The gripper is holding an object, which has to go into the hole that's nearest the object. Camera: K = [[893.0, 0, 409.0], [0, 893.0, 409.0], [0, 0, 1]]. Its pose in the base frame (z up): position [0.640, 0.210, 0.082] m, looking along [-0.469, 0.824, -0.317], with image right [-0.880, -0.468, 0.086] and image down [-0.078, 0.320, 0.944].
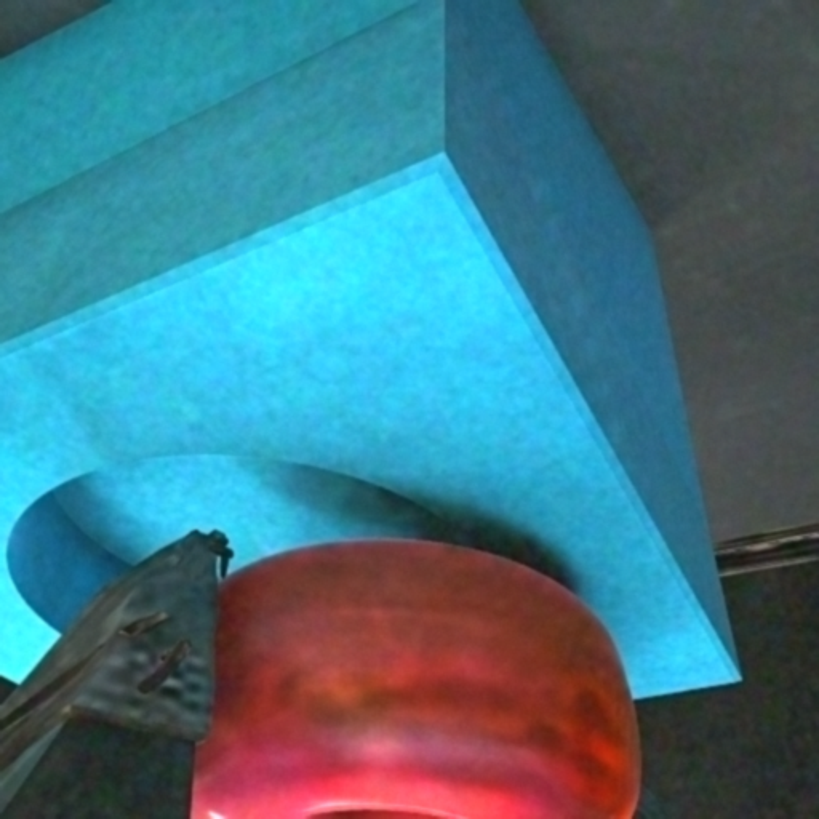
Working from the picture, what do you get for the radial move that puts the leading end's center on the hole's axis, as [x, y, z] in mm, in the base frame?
[17.8, 5.5, -3.5]
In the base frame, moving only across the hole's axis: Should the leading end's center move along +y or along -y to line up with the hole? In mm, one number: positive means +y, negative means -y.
+5
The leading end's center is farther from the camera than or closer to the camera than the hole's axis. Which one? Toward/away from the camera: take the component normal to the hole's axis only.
farther
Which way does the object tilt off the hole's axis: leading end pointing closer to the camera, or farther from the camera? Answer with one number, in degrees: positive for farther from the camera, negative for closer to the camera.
+1
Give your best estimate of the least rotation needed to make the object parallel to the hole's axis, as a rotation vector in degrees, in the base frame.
[-1, -1, 0]
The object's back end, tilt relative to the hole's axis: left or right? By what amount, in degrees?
left, 1 degree
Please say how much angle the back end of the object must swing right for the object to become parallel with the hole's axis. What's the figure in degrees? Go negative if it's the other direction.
+1
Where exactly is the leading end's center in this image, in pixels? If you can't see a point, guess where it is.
(397, 637)
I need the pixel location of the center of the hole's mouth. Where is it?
(256, 600)
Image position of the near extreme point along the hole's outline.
(251, 456)
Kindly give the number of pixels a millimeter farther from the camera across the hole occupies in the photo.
3.7
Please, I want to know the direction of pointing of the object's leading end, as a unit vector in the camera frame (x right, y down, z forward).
[0.04, -0.74, 0.67]
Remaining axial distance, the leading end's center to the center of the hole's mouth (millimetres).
3 mm
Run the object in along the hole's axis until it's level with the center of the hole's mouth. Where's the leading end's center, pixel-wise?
(397, 617)
